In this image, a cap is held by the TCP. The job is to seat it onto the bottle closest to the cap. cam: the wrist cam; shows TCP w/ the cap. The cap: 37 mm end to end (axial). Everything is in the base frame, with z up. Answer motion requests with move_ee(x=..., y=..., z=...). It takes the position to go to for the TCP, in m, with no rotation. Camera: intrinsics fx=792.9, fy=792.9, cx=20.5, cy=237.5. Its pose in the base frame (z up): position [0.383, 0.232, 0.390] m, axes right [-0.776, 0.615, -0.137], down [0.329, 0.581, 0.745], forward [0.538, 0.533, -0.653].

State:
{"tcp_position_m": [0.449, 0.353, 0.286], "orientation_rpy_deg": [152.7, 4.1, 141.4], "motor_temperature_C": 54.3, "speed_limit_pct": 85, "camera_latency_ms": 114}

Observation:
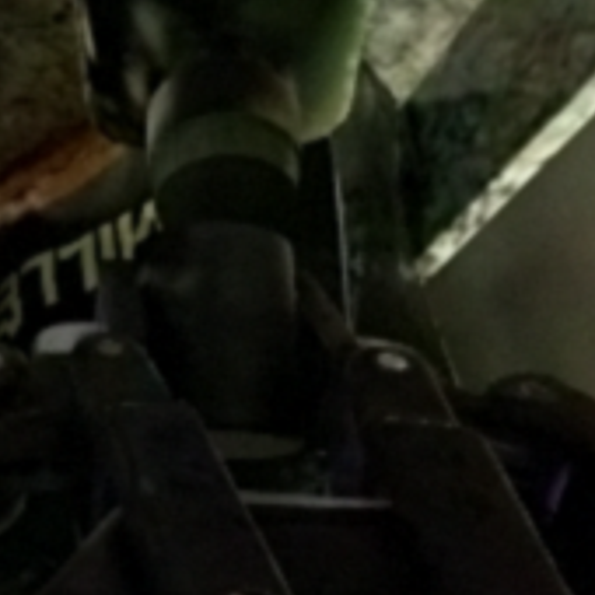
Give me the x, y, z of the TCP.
[0.449, 0.353, 0.286]
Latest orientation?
[152.7, 4.1, 141.4]
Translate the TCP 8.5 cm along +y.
move_ee(x=0.449, y=0.438, z=0.286)
